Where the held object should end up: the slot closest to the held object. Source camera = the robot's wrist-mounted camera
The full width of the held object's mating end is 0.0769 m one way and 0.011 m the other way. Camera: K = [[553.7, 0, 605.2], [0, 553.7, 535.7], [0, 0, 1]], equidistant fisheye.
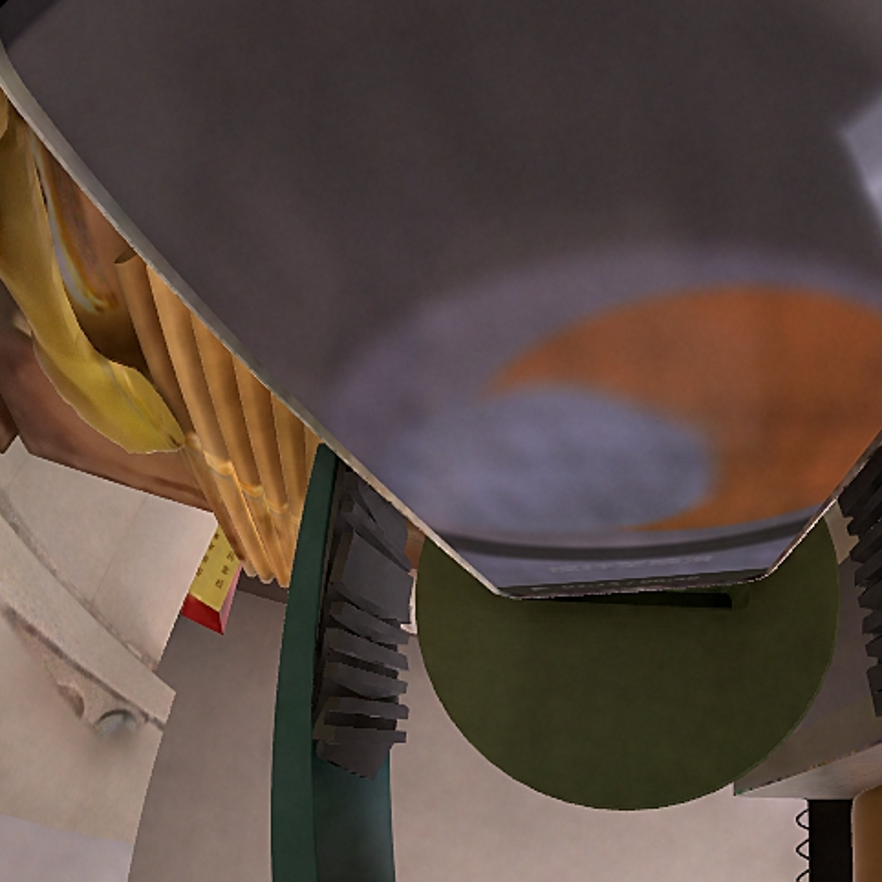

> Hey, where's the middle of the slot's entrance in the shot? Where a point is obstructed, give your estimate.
[624, 585]
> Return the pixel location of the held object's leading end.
[631, 574]
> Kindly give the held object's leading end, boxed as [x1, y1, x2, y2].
[516, 549, 746, 598]
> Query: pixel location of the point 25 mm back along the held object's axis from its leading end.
[630, 549]
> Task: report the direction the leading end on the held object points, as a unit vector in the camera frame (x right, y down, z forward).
[0.06, 0.31, 0.95]
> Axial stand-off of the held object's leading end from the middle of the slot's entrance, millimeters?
Can't tell exactly from nearly end-on: probably 11 to 29 mm. A side view would help.
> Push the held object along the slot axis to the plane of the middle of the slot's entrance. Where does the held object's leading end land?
[633, 585]
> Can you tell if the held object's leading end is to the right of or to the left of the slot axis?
Right
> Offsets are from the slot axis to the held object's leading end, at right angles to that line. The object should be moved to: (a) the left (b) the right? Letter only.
a
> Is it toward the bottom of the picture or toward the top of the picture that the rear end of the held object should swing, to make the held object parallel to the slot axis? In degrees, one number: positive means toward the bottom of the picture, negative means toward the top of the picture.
1
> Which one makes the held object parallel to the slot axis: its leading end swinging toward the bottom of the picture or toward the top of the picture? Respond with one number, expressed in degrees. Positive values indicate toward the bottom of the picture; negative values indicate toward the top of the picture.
-1
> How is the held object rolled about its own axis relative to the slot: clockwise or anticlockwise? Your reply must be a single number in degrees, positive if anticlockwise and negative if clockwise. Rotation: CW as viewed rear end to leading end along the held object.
7
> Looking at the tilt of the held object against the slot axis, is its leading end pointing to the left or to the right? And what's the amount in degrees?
Left, 1°
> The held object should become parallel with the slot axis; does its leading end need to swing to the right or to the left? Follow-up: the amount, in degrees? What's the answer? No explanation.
Right, 1°
